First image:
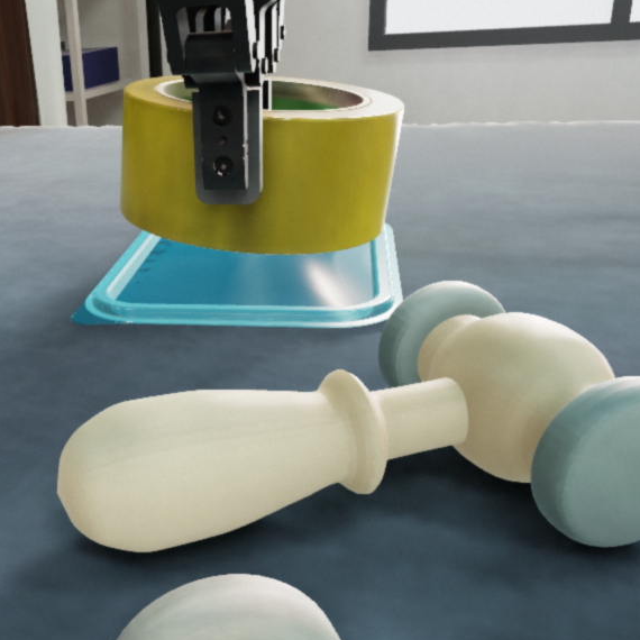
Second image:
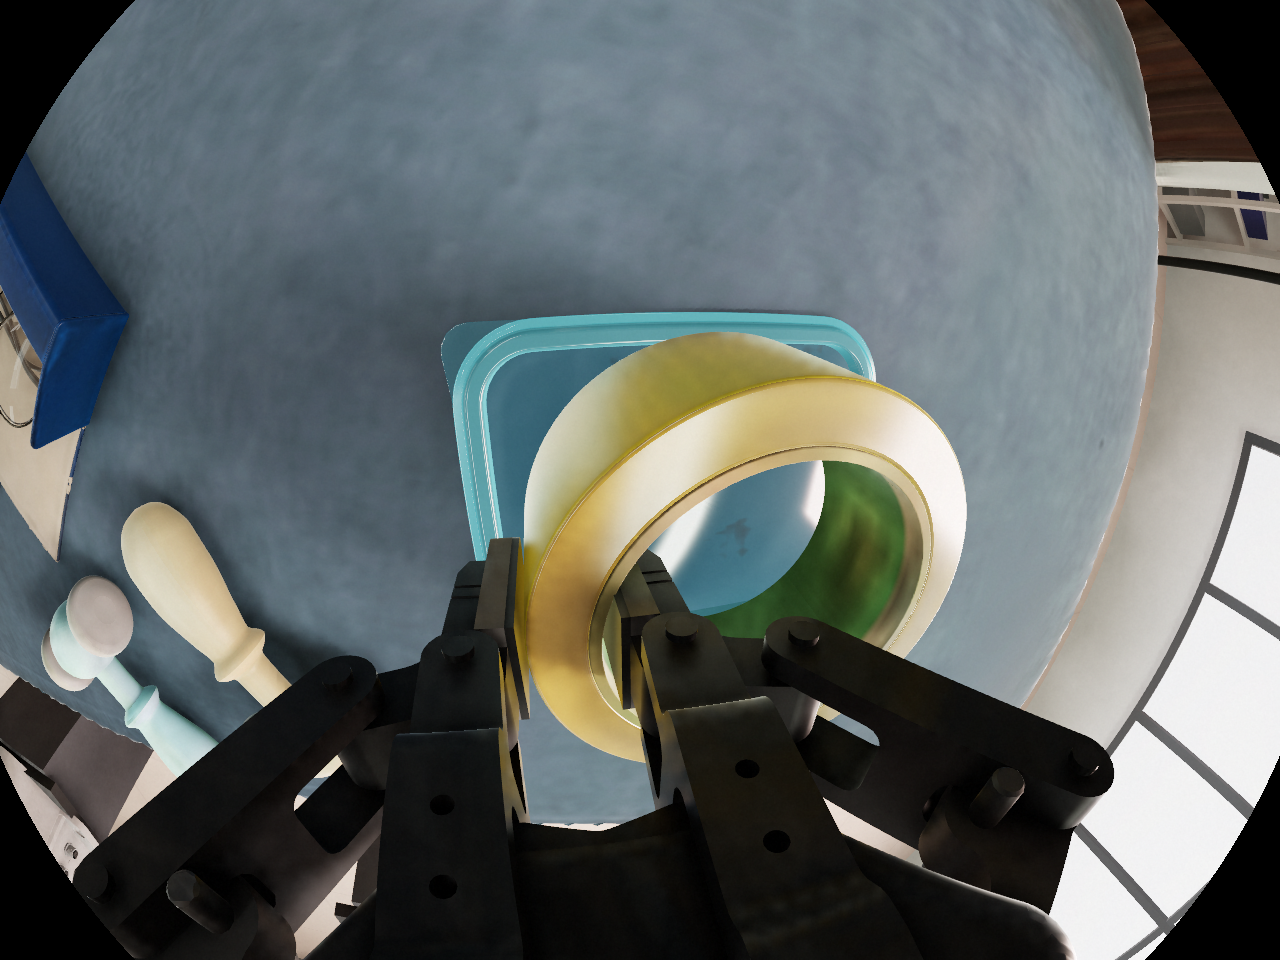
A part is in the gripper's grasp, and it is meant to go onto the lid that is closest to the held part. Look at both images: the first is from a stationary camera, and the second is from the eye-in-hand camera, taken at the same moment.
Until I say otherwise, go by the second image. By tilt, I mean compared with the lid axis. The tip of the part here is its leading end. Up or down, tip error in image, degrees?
Up 6.6°
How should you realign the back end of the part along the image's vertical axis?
Tilt it up
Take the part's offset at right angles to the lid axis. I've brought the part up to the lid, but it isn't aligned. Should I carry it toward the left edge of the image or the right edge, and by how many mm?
The right edge, 1.3 mm
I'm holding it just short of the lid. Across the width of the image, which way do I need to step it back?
To the right.
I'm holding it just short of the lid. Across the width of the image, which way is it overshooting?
To the left.
